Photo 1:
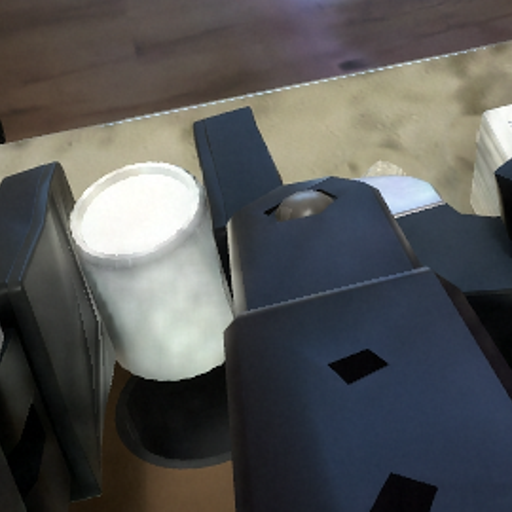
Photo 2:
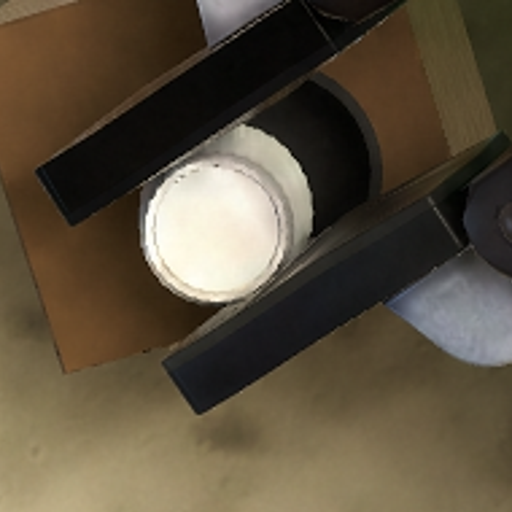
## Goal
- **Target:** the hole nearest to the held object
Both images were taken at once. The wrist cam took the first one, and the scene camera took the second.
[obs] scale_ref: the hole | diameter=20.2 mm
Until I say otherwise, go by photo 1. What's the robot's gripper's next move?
Tilt the held object's tail end 11.6 degrees farther from the camera, pivoting on its leading end. Move the held object 5 mm closer to the camera. Then guide it straight in.
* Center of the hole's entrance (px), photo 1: (206, 394)
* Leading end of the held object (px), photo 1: (181, 320)
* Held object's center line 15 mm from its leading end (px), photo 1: (146, 236)
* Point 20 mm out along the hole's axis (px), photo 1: (158, 263)
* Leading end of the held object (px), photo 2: (226, 210)
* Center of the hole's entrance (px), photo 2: (277, 168)
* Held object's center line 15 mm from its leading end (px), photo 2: (218, 224)
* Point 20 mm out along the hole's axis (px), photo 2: (235, 207)
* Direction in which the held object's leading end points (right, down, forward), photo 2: [0.13, -0.18, 0.98]
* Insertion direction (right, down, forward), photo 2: [0.29, -0.28, 0.91]
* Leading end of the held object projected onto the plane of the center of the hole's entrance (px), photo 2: (243, 194)
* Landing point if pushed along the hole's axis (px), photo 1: (198, 368)
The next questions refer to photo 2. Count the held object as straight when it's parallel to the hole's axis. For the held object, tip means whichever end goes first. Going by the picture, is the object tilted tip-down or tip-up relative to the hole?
tip-down
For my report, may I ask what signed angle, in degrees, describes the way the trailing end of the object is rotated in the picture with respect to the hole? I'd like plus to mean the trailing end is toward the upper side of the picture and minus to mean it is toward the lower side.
+7.0°
